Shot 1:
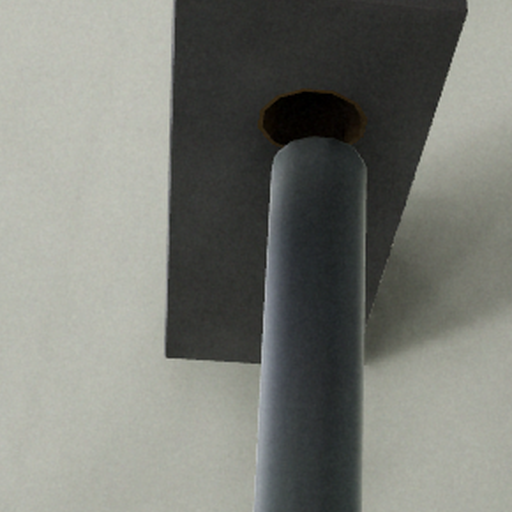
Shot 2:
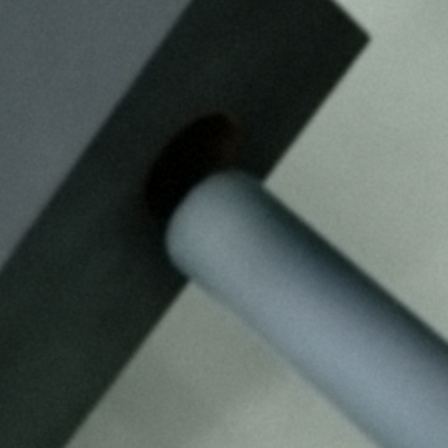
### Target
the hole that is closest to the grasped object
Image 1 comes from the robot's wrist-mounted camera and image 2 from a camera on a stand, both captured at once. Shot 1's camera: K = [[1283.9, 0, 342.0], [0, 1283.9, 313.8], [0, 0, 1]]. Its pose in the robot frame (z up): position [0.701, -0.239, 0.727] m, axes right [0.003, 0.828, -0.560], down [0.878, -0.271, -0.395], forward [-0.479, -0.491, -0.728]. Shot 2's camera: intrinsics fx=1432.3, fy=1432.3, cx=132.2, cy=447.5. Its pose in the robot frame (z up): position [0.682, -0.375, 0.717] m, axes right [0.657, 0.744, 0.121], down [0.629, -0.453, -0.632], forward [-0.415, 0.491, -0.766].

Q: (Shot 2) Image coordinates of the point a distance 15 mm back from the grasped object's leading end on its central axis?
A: (324, 317)
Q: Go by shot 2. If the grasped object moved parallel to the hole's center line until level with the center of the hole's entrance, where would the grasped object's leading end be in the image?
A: (180, 192)
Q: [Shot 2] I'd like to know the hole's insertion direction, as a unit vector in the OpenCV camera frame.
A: [-0.65, -0.63, 0.42]
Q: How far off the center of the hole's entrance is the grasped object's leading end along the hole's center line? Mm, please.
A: 2.8 mm
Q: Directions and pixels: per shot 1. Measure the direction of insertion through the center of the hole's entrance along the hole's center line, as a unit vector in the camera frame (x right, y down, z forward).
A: [0.01, -0.88, 0.47]
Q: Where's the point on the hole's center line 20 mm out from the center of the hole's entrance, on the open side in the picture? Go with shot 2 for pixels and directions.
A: (359, 308)
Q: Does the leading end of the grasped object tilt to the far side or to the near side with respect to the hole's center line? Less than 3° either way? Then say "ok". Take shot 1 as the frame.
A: ok
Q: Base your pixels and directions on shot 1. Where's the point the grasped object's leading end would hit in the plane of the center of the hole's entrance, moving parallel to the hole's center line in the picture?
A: (319, 136)
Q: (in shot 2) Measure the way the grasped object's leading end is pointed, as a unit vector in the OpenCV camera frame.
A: [-0.63, -0.64, 0.43]
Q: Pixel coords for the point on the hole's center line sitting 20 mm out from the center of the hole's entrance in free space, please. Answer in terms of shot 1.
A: (309, 290)
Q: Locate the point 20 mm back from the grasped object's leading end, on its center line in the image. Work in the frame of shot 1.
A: (313, 328)
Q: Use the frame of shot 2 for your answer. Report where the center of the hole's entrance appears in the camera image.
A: (191, 168)
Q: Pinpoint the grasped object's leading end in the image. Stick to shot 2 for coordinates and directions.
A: (202, 210)
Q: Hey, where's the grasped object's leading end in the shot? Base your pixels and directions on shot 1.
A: (319, 158)
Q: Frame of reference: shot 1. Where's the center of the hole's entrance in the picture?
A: (312, 123)
